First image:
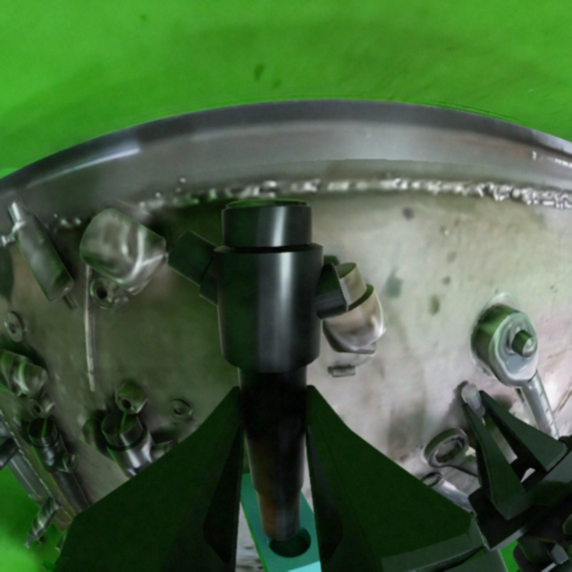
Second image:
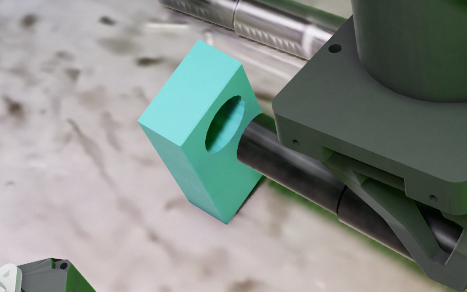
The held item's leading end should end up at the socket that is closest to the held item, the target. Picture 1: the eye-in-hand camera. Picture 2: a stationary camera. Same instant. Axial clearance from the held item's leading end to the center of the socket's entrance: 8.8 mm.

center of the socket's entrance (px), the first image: [289, 540]
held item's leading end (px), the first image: [281, 526]
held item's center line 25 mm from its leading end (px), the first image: [279, 503]
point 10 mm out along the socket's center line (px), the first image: [289, 532]
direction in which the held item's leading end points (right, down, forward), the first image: [0.02, 0.97, 0.23]
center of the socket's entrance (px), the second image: [225, 124]
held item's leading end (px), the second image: [251, 136]
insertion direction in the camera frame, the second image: [-0.80, -0.46, 0.39]
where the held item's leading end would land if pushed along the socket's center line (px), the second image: [232, 126]
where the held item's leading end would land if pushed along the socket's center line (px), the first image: [281, 532]
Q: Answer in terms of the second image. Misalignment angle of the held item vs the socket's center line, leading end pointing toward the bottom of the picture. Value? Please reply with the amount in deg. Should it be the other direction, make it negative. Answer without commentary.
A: 2
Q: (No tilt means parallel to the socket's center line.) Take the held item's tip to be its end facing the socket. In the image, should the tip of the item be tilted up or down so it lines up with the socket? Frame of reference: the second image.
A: up
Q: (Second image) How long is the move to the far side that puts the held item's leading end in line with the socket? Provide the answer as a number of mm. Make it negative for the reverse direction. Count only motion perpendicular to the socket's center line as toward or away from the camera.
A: -7.0
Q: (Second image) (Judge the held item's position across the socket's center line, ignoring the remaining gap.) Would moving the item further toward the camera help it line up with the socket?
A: Yes
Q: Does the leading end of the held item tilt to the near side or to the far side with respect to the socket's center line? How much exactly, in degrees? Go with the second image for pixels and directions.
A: 0°
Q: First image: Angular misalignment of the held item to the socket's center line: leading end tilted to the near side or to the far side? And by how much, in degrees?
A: 1° to the far side
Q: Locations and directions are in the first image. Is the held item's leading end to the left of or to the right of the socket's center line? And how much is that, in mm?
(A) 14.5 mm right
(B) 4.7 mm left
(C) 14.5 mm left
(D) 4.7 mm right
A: B
